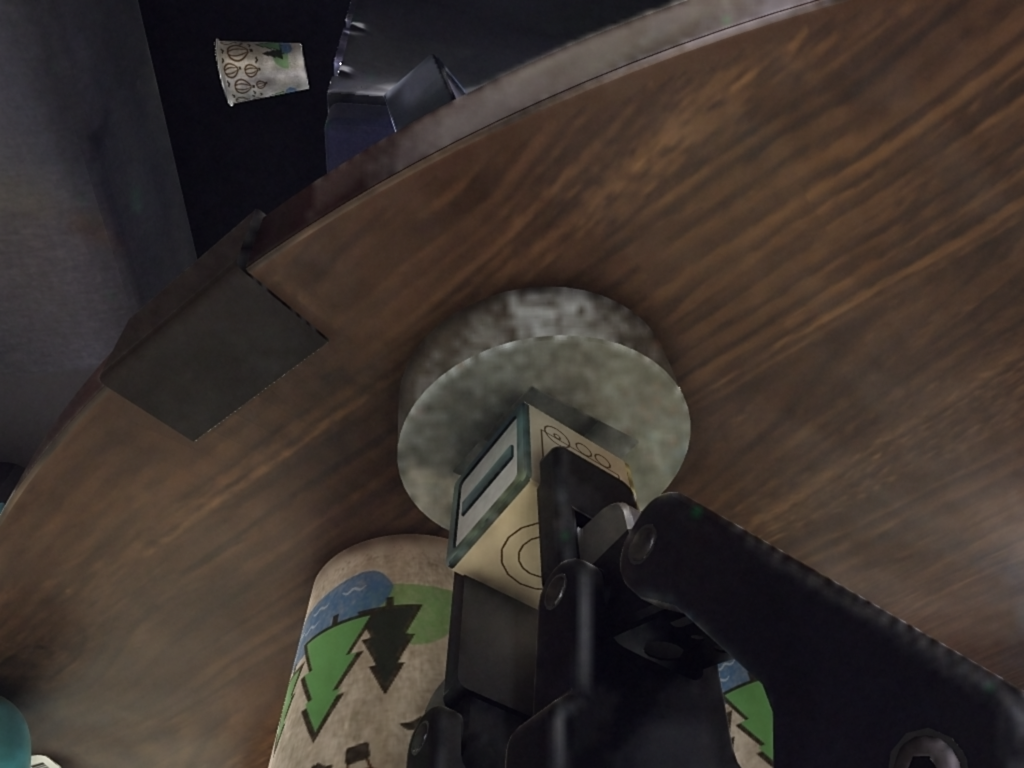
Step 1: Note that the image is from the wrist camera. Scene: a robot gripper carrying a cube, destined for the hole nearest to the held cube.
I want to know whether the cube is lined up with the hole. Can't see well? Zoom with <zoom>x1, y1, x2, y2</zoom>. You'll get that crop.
<zoom>380, 320, 750, 690</zoom>
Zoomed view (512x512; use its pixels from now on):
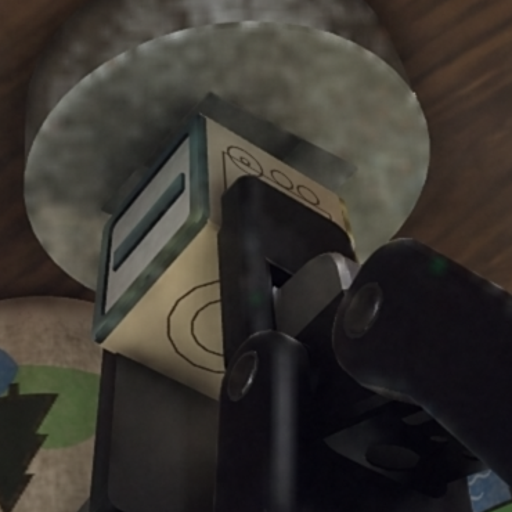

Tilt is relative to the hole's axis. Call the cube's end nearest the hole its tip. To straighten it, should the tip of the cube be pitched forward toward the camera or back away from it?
The tip should be pitched forward toward the camera.

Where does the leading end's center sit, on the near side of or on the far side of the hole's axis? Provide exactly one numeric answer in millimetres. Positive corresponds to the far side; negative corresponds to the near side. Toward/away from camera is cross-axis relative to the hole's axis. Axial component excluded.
-0.4

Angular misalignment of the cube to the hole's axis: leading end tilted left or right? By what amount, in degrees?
Right, 4°

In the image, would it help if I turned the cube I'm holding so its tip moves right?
No

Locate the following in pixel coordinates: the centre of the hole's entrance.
[229, 189]

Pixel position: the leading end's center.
[222, 212]

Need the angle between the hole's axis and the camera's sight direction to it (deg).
46°

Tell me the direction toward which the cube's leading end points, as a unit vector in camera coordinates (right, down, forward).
[0.00, -0.49, 0.87]

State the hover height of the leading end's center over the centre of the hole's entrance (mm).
5.5 mm

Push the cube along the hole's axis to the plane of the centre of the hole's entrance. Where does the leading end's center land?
[218, 189]
